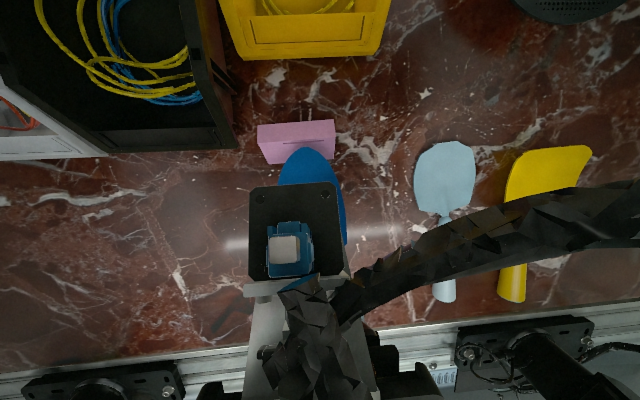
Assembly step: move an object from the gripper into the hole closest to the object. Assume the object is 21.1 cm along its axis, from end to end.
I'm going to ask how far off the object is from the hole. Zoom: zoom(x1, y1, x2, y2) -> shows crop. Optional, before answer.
zoom(260, 120, 360, 220)
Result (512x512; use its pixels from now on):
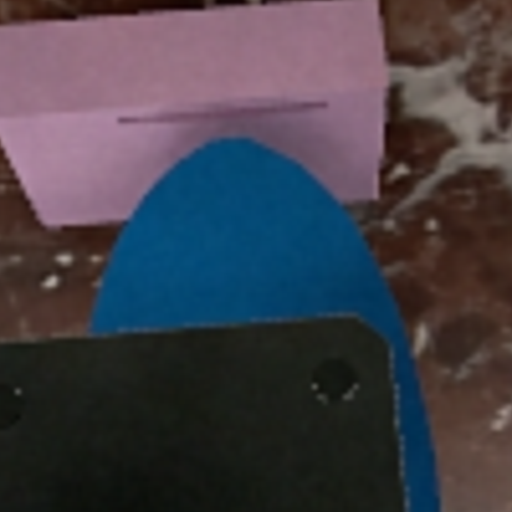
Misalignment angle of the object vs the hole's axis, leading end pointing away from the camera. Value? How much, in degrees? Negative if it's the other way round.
-19
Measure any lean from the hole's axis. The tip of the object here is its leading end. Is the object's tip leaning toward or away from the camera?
It's leaning toward the camera.
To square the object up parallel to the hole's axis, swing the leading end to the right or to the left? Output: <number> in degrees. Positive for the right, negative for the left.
0
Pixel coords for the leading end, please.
(229, 138)
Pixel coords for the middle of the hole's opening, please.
(224, 114)
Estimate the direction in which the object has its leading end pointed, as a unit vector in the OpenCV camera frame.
[-0.08, -1.00, -0.01]
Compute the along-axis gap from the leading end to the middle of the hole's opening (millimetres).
5 mm
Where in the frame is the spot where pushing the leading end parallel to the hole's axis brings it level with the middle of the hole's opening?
(227, 114)
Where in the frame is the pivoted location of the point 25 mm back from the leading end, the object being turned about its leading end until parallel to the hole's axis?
(239, 271)
